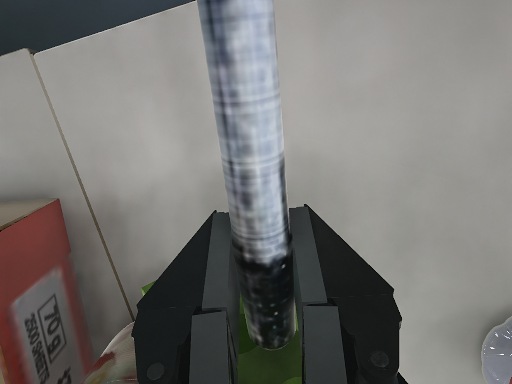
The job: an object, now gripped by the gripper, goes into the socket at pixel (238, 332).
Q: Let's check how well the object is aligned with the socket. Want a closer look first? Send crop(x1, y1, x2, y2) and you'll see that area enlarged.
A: crop(160, 154, 390, 384)
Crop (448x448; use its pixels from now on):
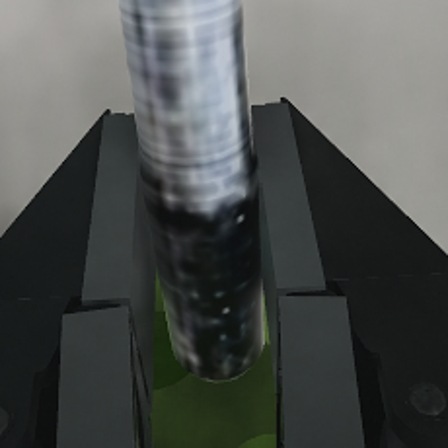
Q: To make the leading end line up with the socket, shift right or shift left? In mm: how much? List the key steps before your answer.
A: Leading end at [219, 352], socket at [152, 348]
Gap along the axis ≈ 2.5 mm
Pushed straight in, it lands at [220, 362]
Its miss has a component of 64.8 px right
Scale that way ≈ 5.31 px/mm
Offset = 64.8 / 5.31 = 12.2 mm
=> 12.2 mm left
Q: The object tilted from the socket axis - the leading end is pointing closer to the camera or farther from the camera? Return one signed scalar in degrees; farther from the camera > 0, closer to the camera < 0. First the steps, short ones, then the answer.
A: If it were straight, the object would be seen about 41° from end-on
It's seen about 43° from end-on
Its back end leans 43 - 41 = 2° farther from the camera, so its leading end points closer to the camera
=> -2
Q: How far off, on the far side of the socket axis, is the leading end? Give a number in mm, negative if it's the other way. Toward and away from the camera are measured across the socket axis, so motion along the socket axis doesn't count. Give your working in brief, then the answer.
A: Leading end at [219, 352], socket at [152, 348]
Gap along the axis ≈ 2.5 mm
Pushed straight in, it lands at [220, 362]
Its miss has a component of 25.5 px closer to the camera
Scale that way ≈ 4.27 px/mm
Offset = 25.5 / 4.27 = 6.0 mm
=> -6.0
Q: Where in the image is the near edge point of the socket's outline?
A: [157, 390]
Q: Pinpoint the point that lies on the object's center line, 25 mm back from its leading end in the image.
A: [207, 245]
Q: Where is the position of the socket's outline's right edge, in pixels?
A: [201, 339]
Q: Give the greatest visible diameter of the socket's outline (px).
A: 99
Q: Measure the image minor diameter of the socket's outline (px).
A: 77
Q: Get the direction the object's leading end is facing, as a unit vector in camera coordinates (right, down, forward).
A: [0.10, 0.89, 0.44]
